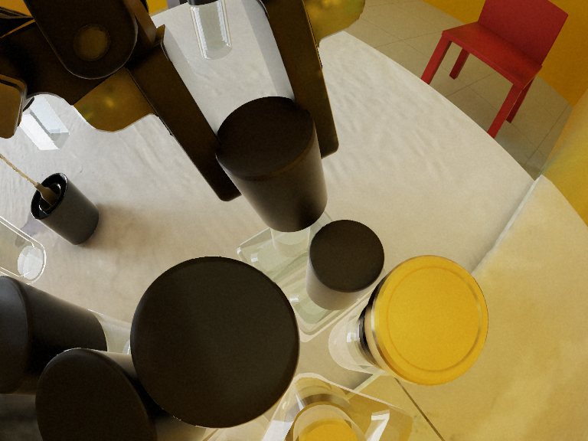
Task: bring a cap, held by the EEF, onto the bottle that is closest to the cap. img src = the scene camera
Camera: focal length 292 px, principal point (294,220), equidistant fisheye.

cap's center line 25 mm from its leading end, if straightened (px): (289,129)

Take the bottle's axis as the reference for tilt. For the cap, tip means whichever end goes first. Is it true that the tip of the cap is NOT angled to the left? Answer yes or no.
yes

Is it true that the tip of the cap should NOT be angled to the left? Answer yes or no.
no
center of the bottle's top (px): (290,226)
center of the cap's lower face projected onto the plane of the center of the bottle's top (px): (291,226)

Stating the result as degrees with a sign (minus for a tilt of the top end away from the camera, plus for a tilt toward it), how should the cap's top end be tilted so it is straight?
-5°
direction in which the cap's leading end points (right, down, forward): [0.18, 0.37, 0.91]
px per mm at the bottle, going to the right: 3.2
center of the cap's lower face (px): (290,197)
